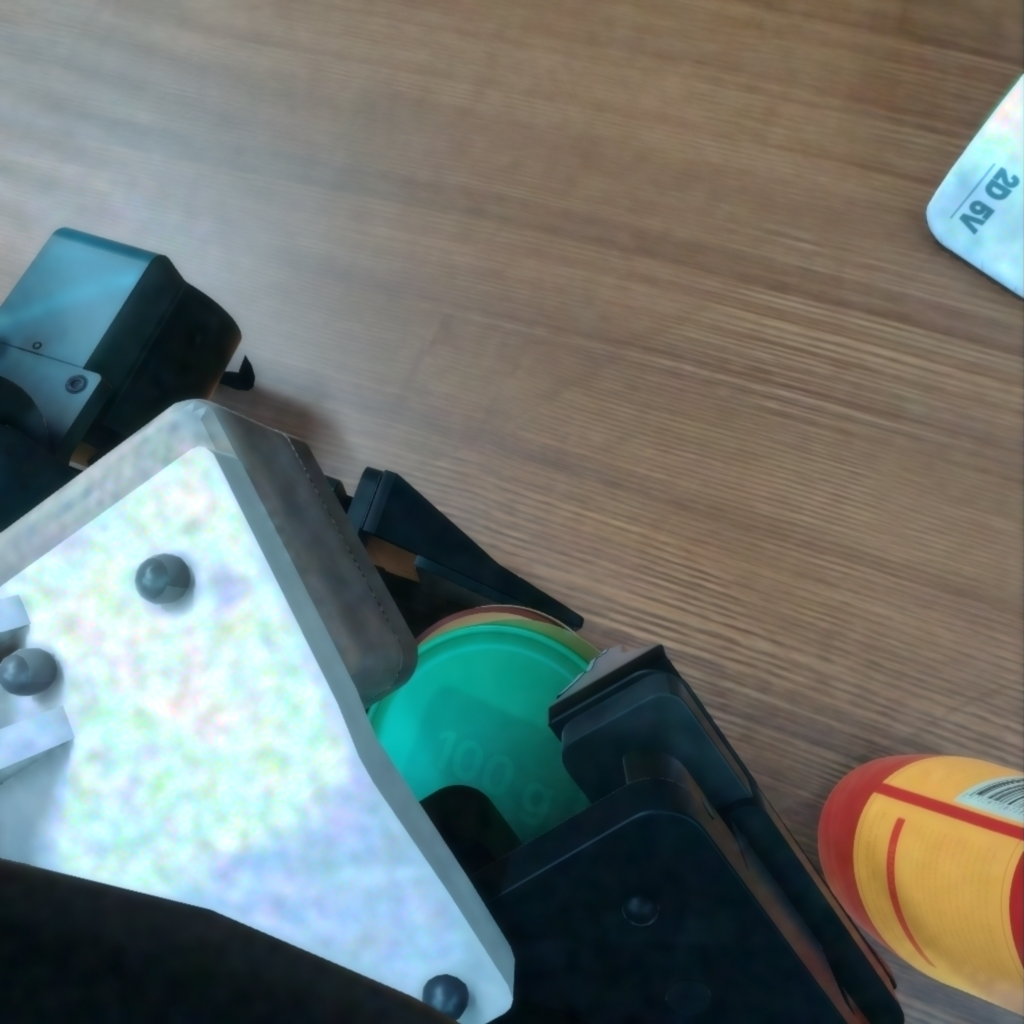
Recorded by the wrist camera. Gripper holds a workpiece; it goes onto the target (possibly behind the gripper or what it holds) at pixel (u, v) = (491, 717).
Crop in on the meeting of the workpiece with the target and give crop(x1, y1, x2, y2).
crop(260, 394, 890, 1024)
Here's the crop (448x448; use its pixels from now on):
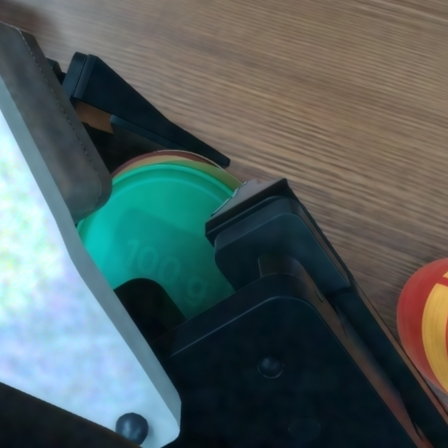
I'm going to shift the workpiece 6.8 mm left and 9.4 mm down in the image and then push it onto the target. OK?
Not yet. That move goes the wrong way. Swing the workpiece's back end 12° right and 9° up in the image, pivoting on its leading end. Move the workpiece 6.8 mm left and 9.4 mm up in the image. Then slide it straight on.
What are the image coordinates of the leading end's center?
[181, 258]
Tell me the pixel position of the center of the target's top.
[164, 230]
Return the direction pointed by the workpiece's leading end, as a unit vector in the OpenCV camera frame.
[0.27, 0.10, 0.96]
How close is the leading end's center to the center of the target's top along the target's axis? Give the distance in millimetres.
Can't tell exactly when looking along the axis: about 1 to 24 mm. A side view would settle it.
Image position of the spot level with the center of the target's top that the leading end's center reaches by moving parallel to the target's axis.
[183, 257]
